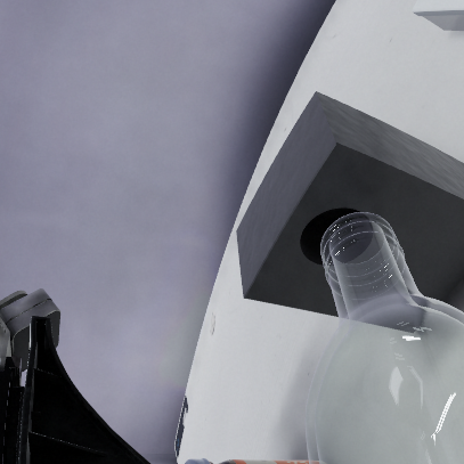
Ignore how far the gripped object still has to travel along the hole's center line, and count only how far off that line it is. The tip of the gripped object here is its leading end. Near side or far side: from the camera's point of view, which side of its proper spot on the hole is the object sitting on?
Near side
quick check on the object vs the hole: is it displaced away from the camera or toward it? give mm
toward the camera, 3.8 mm
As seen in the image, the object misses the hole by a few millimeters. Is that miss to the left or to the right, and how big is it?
To the right, 7.0 mm
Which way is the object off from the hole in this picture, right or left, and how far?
Right, 7.0 mm
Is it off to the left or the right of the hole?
right
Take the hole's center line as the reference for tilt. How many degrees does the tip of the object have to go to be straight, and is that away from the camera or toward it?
5°, toward the camera
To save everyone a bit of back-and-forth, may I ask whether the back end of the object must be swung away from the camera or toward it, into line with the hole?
Away
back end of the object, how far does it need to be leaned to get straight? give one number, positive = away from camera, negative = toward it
+5°
